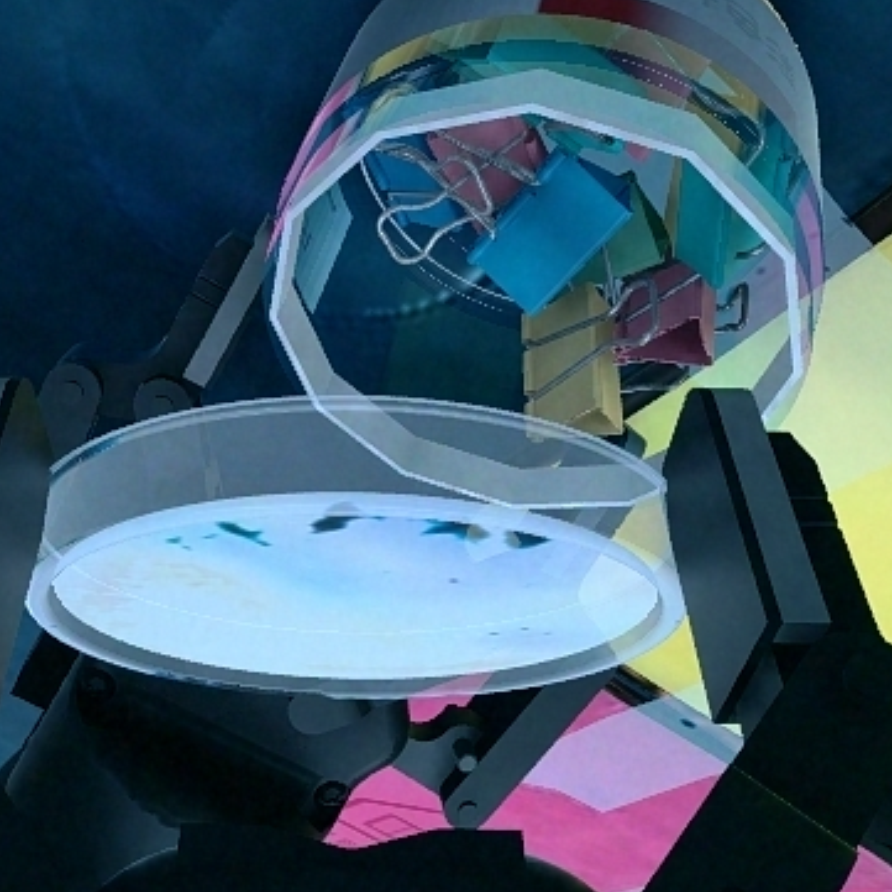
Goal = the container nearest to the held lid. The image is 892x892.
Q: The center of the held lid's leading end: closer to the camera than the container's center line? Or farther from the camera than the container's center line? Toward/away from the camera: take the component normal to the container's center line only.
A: farther
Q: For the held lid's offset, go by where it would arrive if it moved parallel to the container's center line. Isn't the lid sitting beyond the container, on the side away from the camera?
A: Yes
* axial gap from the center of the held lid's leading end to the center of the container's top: 44.6 mm
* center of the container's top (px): (522, 342)
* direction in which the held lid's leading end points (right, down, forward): [0.02, -0.90, 0.44]
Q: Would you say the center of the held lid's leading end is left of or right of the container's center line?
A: left
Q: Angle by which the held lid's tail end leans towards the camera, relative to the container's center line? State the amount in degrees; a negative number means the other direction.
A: -14.2
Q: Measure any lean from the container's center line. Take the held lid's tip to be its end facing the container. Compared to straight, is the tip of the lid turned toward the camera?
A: Yes
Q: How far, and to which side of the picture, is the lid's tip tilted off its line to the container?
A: 14.1° to the left
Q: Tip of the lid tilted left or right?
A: Left
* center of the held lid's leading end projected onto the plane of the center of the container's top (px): (411, 359)
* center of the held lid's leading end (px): (355, 545)
